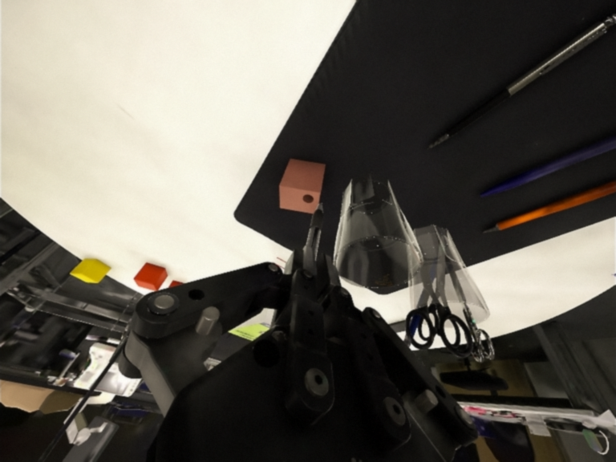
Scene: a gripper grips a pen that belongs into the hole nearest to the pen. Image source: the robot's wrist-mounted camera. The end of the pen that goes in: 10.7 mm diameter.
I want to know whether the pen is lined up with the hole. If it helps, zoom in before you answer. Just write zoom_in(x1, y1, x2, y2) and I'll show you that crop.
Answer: zoom_in(270, 170, 370, 270)
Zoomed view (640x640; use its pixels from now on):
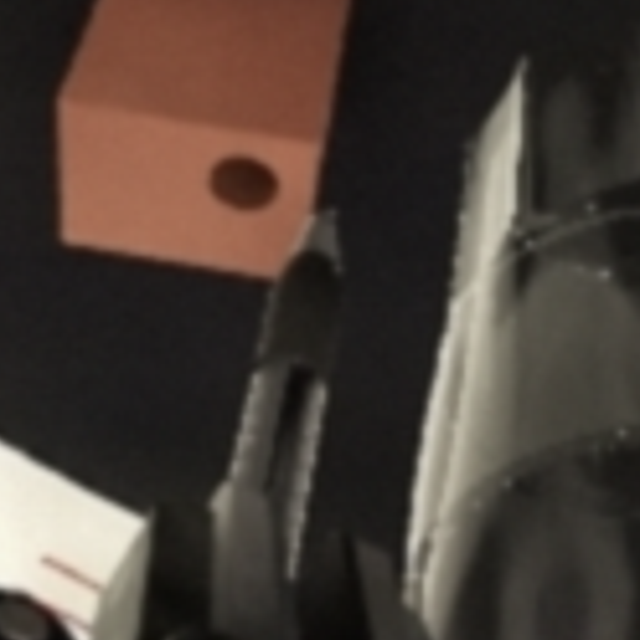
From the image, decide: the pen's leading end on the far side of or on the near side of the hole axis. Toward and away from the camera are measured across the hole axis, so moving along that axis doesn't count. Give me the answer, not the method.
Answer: Near side
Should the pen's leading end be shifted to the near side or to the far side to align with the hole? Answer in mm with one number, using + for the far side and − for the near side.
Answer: 10.3
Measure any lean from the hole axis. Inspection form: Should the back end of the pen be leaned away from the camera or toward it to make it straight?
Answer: The back end should be leaned 5° away from the camera.
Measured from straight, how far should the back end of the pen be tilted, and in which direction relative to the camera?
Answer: 5°, away from the camera
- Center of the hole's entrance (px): (243, 184)
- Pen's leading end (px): (323, 218)
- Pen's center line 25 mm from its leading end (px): (302, 319)
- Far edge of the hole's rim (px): (238, 210)
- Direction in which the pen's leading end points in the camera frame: [0.16, -0.68, 0.72]
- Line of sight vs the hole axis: 41 degrees
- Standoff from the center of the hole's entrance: 15.9 mm
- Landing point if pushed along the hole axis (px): (334, 154)
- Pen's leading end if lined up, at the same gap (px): (228, 246)
